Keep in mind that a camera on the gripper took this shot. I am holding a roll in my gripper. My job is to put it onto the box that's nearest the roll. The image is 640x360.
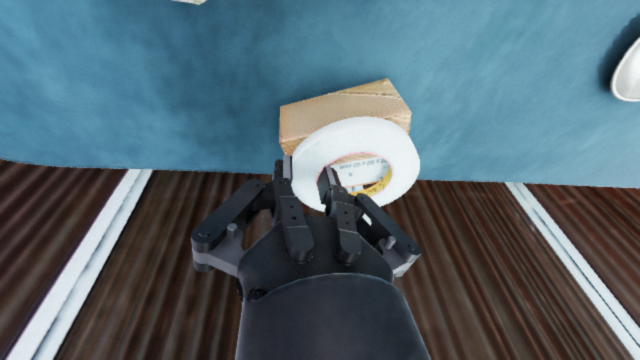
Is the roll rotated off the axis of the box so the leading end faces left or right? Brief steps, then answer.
Leading end at (351, 170)
10 mm back along its center line: (353, 178)
If it were straight, that would be at (353, 178)
The difference has a component of 0.3 px left
At about 1.06 px/mm, that's 0.3 / 1.06 = 0.3 mm
Its tail end leans asin(0.3 / 10) = 2° that way, so its leading end points right
=> right
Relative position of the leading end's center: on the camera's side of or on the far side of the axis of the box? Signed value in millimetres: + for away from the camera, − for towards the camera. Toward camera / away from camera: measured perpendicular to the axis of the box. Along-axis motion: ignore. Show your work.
Leading end at (351, 170), box at (348, 162)
Gap along the axis ≈ 6.4 mm
Pushed straight on, it lands at (350, 166)
Its miss has a component of 4.2 px away from the camera
Scale that way ≈ 0.68 px/mm
Offset = 4.2 / 0.68 = 6.2 mm
=> 6.2
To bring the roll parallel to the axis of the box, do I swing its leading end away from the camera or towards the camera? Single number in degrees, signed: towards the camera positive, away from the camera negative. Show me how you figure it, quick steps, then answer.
If it were straight, the roll would be seen about 50° from end-on
It's seen about 51° from end-on
Its tail end leans 51 - 50 = 1° away from the camera, so its leading end points towards the camera
=> -1
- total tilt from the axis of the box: 2°
